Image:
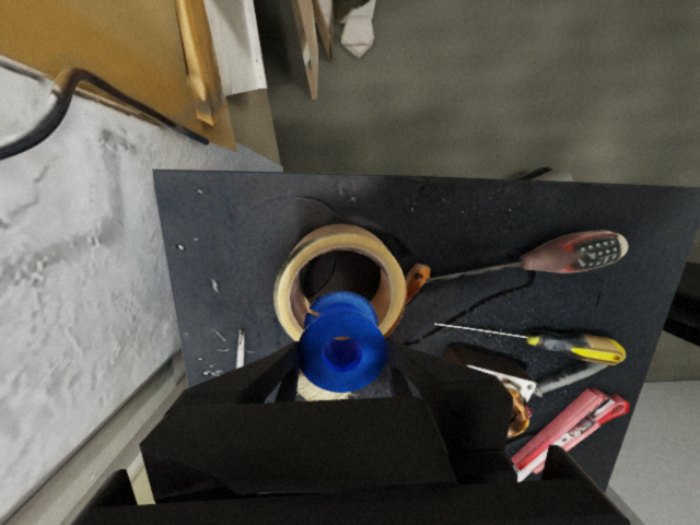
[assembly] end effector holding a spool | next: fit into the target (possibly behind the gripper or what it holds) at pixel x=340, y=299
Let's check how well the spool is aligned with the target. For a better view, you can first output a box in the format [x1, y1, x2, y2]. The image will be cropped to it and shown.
[240, 240, 430, 430]
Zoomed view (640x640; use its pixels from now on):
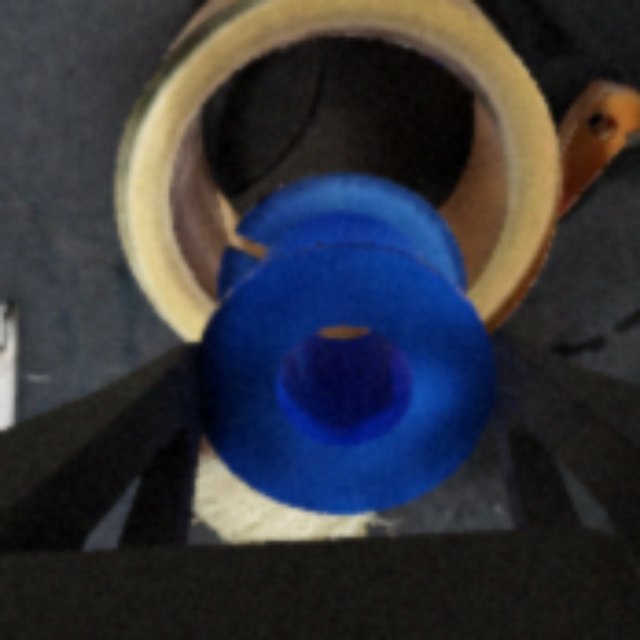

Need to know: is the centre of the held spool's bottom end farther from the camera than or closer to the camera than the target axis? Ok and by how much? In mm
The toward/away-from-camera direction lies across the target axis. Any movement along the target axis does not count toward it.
Farther, 6.2 mm
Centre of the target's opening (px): [339, 201]
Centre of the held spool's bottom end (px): [342, 288]
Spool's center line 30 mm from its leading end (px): [343, 373]
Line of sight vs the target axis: 24 degrees
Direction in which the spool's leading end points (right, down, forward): [-0.04, -0.25, 0.97]
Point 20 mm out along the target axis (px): [339, 240]
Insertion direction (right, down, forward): [-0.04, -0.28, 0.96]
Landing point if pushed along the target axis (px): [341, 225]
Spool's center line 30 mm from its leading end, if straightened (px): [343, 377]
